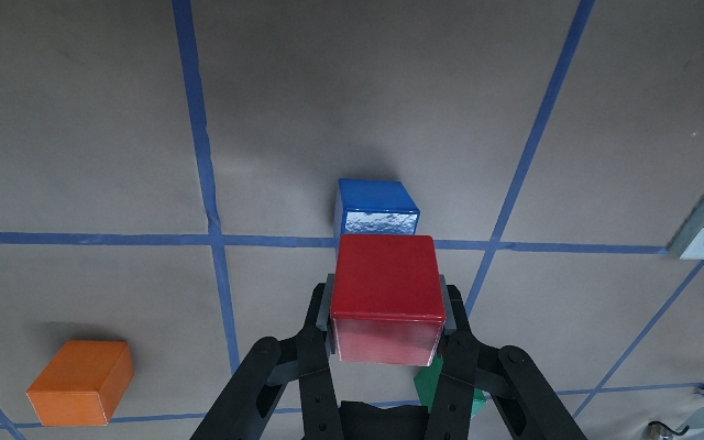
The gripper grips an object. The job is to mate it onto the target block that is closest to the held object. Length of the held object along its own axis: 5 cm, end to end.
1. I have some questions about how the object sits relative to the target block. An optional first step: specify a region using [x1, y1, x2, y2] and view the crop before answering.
[280, 170, 550, 440]
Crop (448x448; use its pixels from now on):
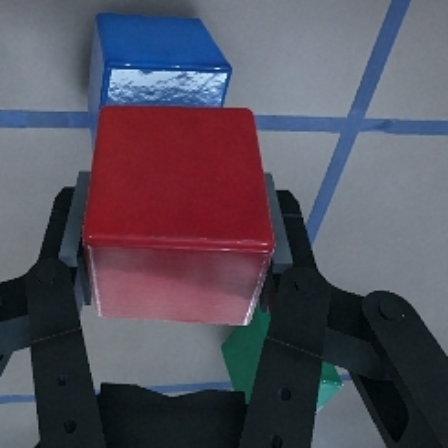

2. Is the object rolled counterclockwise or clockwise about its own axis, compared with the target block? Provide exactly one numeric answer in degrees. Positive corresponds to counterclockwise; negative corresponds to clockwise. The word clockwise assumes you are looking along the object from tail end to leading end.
8.8

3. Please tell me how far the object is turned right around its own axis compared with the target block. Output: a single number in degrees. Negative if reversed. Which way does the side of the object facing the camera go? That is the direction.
-8.8

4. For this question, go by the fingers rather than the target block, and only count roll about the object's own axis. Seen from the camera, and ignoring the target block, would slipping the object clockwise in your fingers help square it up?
No

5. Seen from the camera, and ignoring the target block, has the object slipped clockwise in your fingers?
Yes

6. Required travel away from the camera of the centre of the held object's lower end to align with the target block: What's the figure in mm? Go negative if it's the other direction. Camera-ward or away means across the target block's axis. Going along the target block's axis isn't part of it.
1.9

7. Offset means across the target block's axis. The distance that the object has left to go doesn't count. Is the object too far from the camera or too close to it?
Too close to the camera, by 1.9 mm.

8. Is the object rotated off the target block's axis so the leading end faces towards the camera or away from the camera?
Towards

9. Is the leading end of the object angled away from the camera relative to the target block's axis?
No

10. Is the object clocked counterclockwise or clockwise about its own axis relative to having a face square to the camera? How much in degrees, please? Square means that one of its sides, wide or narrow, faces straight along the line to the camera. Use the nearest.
Clockwise, 2.0°

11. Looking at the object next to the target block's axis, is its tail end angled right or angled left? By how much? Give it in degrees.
Left, 14.2°

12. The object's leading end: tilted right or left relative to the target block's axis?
Right
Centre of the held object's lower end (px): (173, 151)
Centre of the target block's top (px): (161, 120)
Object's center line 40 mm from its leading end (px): (174, 256)
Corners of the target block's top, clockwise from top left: (106, 62), (234, 67), (209, 169), (94, 168)
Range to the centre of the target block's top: 20.0 cm
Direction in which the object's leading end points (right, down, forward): [0.07, -0.68, 0.73]
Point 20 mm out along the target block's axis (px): (172, 151)
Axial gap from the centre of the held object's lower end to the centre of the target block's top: 22.3 mm
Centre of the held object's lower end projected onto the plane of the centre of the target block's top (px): (161, 116)
